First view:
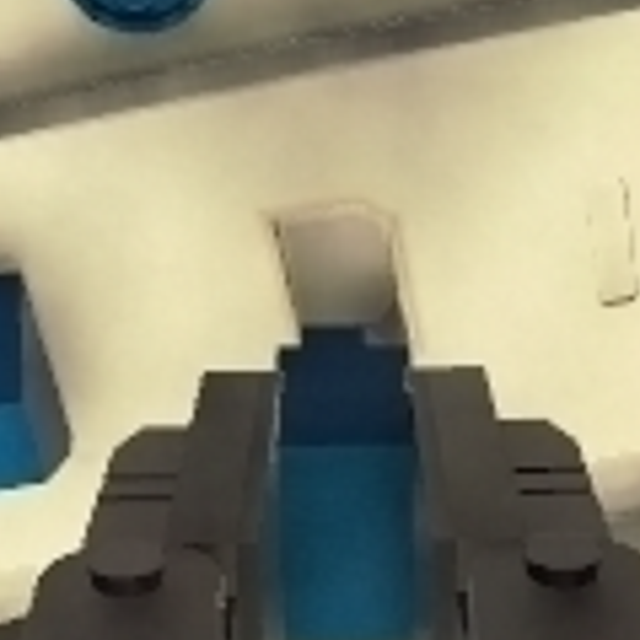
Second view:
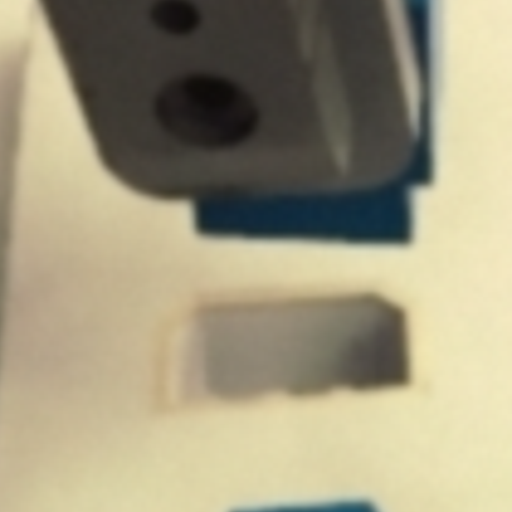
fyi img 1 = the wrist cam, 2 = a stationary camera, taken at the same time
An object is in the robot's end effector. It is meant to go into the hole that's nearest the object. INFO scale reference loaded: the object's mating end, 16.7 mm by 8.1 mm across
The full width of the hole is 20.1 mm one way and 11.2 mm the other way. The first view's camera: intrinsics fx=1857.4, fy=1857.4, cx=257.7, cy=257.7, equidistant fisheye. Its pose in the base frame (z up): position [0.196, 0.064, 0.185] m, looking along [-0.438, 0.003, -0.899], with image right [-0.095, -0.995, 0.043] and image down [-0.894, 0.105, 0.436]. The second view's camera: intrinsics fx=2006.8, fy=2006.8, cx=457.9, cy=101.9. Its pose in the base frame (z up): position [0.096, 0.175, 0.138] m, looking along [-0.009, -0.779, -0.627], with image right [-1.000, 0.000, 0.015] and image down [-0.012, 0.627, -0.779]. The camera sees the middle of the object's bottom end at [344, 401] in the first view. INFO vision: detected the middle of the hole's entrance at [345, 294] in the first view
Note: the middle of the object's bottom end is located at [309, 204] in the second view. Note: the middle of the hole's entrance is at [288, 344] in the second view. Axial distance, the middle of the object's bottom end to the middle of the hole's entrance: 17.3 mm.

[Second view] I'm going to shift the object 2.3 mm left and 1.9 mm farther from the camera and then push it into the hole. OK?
Not yet. Tilt the object's back end 3.9° farther from the camera, pivoting on its leading end. Roll it 10.0° counterclockwise, as seen from its back end. Then make that move, and push it straight in.
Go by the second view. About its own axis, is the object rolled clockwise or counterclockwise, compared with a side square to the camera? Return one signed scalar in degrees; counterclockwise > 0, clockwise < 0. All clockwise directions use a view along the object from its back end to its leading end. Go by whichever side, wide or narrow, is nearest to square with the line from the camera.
-9.9
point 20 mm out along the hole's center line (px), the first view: [363, 391]
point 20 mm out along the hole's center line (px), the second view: [278, 164]
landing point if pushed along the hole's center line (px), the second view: [316, 359]
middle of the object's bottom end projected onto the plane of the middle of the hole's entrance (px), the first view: [330, 317]
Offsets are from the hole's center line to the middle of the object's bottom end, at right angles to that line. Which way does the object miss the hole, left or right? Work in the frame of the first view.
left
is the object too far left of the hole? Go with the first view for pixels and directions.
yes
